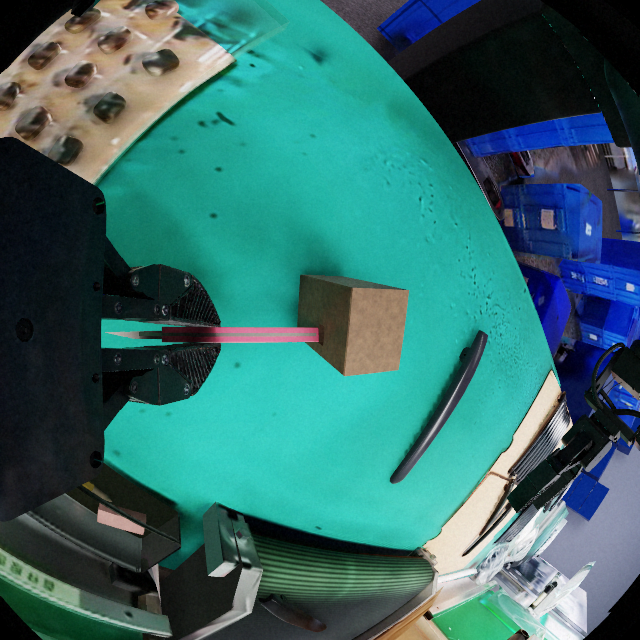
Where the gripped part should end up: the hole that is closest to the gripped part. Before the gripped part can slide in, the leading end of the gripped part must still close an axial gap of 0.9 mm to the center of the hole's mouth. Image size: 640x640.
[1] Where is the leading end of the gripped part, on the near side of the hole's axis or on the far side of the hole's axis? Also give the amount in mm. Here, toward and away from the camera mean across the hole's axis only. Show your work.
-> Leading end at [317, 334], hole at [321, 334]
Gap along the axis ≈ 0.9 mm
Pushed straight in, it lands at [318, 334]
Its miss has a component of 2.8 px to the far side
Scale that way ≈ 0.52 px/mm
Offset = 2.8 / 0.52 = 5.4 mm
Answer: Far side, 5.4 mm
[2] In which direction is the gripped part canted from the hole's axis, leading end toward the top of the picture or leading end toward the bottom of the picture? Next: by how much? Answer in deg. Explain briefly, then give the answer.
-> Leading end at [317, 334]
50 mm back along its center line: [249, 335]
If it were straight, that would be at [249, 336]
The difference has a component of 1.8 px toward the top of the picture
At about 1.46 px/mm, that's 1.8 / 1.46 = 1.2 mm
Its back end leans asin(1.2 / 50) = 1° that way, so its leading end points toward the bottom of the picture
Answer: Down, 1°
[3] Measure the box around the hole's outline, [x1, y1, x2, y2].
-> [318, 323, 324, 346]
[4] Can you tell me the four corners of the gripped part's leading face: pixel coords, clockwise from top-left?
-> [315, 327], [318, 327], [319, 341], [316, 341]
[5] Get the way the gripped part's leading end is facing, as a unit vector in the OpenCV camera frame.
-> [0.93, 0.01, 0.37]
